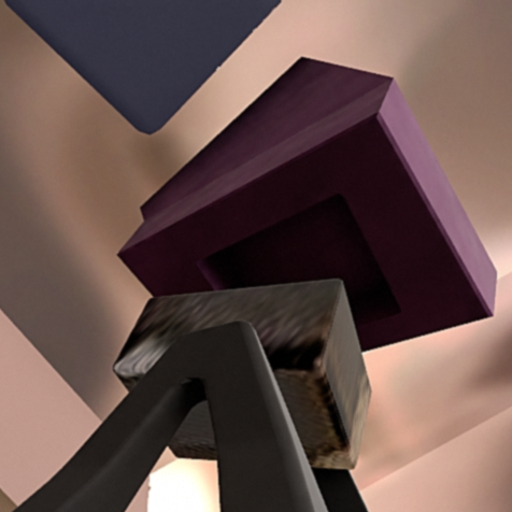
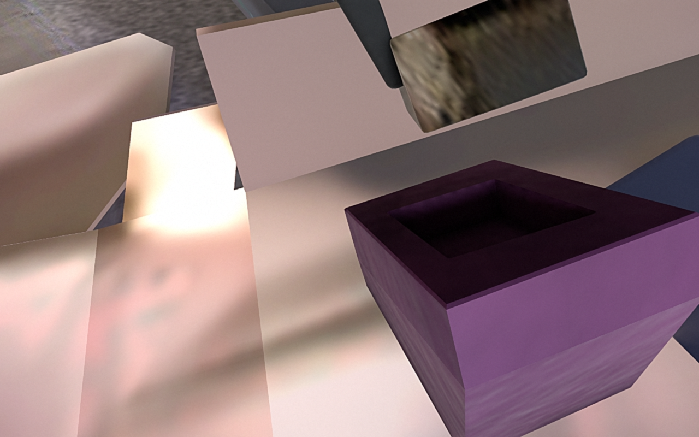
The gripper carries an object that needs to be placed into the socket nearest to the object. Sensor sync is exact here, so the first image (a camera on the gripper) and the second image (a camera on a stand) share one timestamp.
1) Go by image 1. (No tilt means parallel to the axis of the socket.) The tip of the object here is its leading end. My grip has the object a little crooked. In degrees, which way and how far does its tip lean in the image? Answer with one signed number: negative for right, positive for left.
3°
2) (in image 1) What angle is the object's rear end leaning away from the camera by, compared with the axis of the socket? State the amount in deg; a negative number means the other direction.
5
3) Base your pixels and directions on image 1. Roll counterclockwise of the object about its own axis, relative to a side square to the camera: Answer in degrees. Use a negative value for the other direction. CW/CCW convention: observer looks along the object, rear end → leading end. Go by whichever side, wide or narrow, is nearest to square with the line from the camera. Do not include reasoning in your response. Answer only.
36
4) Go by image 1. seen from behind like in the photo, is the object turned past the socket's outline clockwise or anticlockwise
clockwise
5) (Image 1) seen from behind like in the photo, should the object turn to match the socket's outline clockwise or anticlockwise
anticlockwise
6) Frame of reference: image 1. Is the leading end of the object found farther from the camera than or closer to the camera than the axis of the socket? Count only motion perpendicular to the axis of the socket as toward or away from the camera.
Closer
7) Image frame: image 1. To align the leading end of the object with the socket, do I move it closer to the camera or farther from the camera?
Farther
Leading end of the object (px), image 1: [262, 341]
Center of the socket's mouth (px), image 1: [295, 285]
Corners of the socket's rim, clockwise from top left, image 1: [187, 264], [339, 192], [413, 309], [262, 355]
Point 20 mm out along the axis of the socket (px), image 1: [271, 339]
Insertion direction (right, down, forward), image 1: [0.32, -0.67, 0.67]
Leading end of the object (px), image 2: [481, 99]
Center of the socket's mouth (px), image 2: [476, 212]
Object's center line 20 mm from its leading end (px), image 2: [456, 13]
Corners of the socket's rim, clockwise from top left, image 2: [386, 212], [491, 177], [597, 211], [453, 263]
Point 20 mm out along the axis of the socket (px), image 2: [461, 135]
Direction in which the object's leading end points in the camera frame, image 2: [0.35, 0.90, 0.27]
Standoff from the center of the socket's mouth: 27.6 mm
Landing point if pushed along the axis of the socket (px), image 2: [501, 209]
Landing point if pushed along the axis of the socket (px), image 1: [297, 265]
